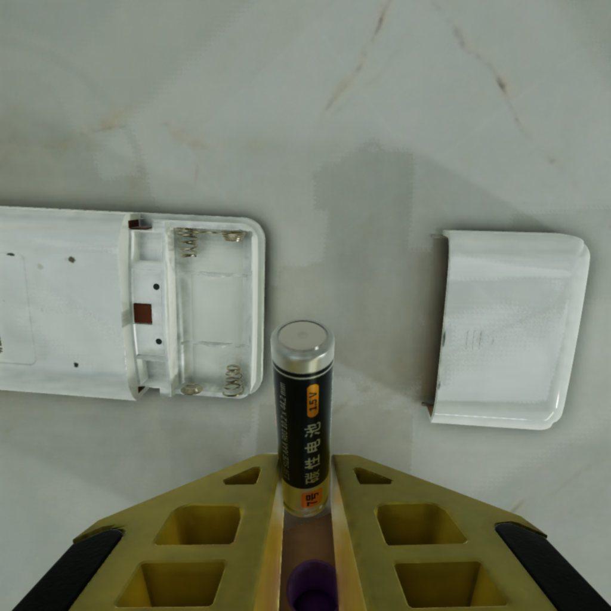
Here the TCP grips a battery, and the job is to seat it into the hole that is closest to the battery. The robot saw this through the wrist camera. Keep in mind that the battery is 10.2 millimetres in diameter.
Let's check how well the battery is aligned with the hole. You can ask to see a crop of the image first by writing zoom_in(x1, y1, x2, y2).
zoom_in(110, 261, 460, 611)
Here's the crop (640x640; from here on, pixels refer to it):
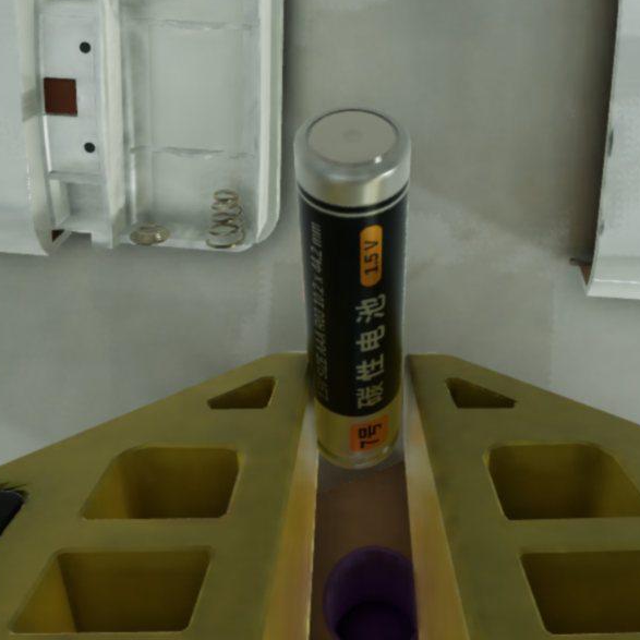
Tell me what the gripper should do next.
Move the battery 2.0 mm right and 7.6 mm to the near side. Then slide it straight in.
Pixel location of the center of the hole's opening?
[374, 600]
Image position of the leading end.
[355, 435]
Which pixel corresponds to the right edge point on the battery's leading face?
[398, 435]
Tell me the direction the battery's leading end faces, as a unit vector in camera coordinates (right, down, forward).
[0.01, 0.83, 0.56]
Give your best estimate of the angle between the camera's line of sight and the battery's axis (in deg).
32°
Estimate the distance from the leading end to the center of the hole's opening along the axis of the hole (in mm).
24.6 mm
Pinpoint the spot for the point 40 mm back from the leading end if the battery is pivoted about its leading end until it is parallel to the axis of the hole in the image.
[348, 181]
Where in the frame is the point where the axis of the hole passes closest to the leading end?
[374, 500]
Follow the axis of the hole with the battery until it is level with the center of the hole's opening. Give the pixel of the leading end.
[358, 538]
